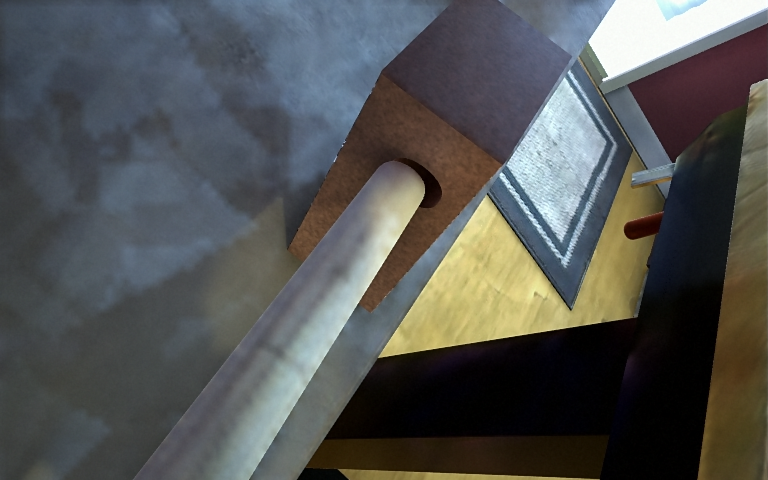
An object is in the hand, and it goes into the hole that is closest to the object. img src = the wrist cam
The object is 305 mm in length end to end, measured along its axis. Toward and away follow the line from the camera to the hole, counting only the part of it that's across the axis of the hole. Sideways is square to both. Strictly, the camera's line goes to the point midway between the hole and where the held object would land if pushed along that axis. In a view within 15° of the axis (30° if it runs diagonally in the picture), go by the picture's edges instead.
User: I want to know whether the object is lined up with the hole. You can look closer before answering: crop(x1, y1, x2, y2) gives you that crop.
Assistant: crop(280, 90, 490, 300)
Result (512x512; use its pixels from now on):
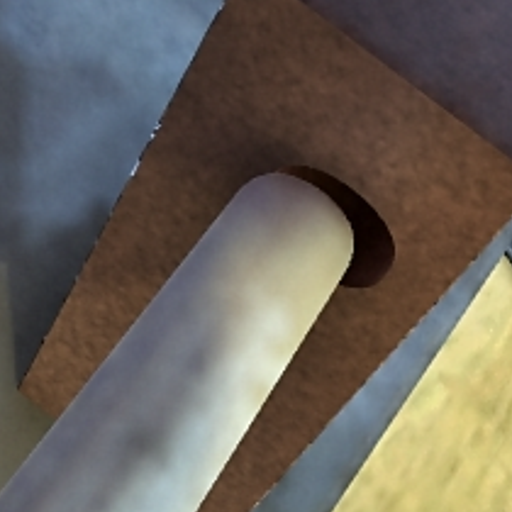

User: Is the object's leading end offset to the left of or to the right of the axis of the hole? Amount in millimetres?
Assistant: 2 mm left

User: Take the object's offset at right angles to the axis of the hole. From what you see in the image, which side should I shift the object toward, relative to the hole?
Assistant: The right
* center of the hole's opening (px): (327, 228)

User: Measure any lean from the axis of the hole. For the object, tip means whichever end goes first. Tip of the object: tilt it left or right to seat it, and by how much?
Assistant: Right by 3°

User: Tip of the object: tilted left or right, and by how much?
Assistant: Left by 3°

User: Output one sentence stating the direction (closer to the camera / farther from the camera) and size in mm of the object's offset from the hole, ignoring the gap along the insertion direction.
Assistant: The object is 1 mm closer to the camera.

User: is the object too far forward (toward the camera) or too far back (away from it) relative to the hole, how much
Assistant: too far forward, 1 mm
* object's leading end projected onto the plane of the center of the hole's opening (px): (313, 201)
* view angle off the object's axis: 37°
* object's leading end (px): (305, 210)

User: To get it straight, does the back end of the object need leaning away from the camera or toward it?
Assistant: Away from the camera

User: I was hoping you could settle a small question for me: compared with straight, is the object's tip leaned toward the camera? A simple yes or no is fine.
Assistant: No
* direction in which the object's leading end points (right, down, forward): [0.37, -0.57, 0.73]
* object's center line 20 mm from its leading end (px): (215, 342)
